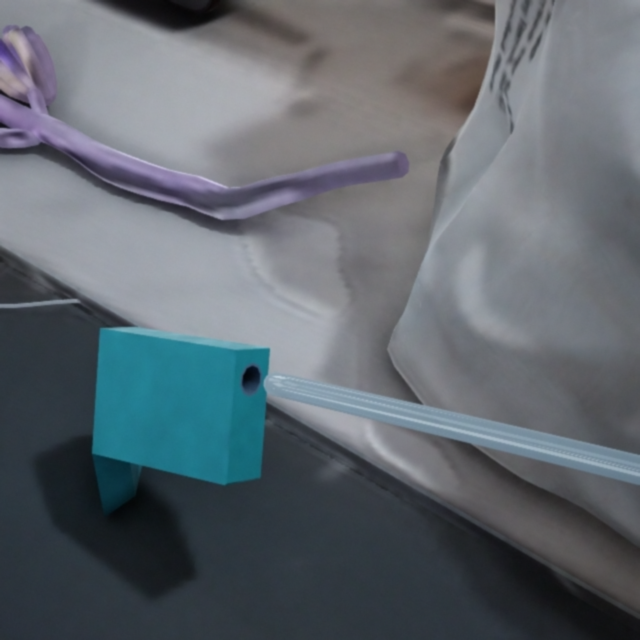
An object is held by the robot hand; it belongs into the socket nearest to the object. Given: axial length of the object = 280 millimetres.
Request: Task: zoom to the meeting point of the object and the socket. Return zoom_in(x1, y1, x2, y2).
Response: zoom_in(230, 320, 400, 490)
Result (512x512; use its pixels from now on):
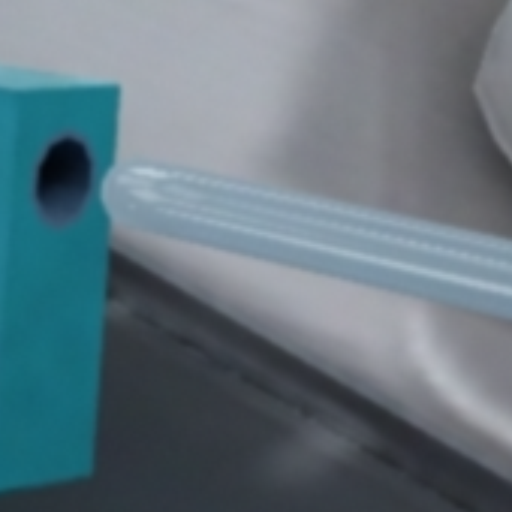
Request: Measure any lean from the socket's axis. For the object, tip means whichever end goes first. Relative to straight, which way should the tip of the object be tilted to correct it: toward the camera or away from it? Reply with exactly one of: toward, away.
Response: toward
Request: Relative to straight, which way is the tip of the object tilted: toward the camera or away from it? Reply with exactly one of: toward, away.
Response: away
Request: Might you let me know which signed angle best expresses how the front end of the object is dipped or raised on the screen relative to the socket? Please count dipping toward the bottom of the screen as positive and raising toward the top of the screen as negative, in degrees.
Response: -2.5°
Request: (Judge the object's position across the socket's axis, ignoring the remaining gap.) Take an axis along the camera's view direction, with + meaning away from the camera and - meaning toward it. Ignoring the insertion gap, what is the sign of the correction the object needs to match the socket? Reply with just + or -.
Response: -
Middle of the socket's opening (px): [64, 179]
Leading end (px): [112, 186]
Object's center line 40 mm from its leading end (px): [449, 265]
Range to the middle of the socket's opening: 37.8 cm
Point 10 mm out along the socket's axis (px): [147, 194]
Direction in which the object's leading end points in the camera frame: [-0.77, -0.15, 0.62]
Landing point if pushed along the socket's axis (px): [103, 185]
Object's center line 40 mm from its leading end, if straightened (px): [462, 248]
